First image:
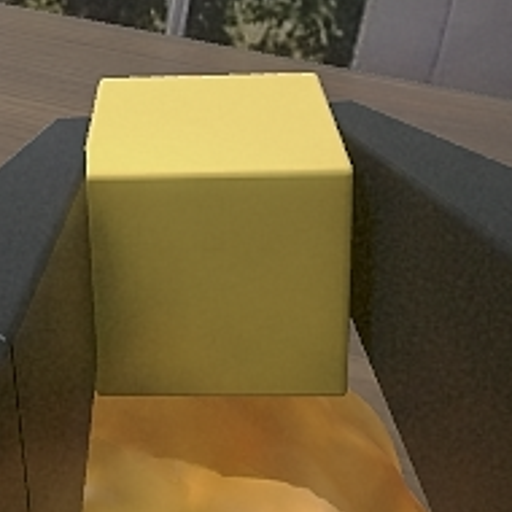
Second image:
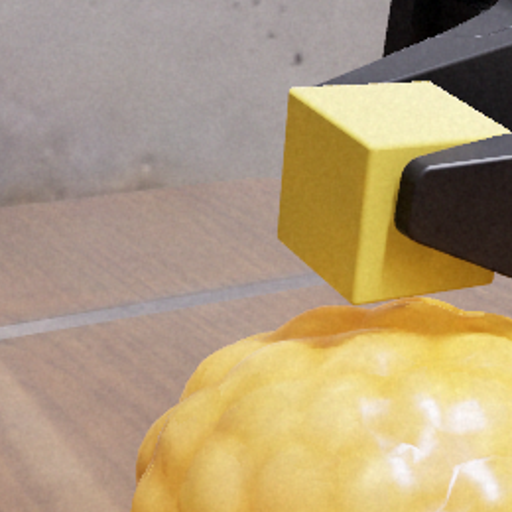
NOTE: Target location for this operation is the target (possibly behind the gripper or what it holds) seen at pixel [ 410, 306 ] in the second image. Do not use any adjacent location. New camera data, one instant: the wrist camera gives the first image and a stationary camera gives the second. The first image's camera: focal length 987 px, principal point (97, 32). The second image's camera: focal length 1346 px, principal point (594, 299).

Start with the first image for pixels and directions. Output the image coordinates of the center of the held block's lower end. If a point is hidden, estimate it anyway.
(215, 324)

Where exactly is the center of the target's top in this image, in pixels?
(177, 388)

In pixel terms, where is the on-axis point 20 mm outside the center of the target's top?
(211, 223)

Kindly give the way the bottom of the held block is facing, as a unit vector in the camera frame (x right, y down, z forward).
[0.06, 0.95, 0.31]

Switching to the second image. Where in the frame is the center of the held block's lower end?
(384, 262)

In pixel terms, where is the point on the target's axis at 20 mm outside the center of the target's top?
(405, 180)

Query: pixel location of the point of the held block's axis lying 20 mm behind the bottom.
(398, 139)

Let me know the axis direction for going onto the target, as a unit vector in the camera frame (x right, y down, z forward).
[0.00, 0.96, 0.30]

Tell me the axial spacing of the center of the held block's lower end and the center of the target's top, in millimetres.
6.9 mm

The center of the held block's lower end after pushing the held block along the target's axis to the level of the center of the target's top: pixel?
(386, 305)

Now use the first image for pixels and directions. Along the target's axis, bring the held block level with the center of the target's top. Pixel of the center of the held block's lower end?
(203, 378)

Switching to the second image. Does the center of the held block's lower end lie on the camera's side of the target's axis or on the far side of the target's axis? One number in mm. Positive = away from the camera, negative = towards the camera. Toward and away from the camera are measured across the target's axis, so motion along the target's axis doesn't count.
1.3

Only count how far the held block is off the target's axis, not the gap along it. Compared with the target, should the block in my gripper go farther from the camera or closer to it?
It should go closer to the camera.

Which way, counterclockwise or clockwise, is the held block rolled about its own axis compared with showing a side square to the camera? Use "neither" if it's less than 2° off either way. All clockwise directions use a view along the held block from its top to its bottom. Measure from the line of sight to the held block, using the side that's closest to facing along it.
Counterclockwise

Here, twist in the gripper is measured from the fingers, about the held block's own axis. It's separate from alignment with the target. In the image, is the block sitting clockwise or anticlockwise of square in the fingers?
clockwise

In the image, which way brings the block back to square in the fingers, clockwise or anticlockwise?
anticlockwise

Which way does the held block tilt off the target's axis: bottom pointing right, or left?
Left

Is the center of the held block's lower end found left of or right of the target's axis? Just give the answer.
Left

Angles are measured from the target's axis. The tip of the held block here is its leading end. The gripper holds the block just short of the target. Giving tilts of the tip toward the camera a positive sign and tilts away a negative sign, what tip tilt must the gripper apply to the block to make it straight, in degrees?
+9°

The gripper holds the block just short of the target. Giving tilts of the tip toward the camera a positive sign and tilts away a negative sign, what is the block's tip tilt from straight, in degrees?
-9°
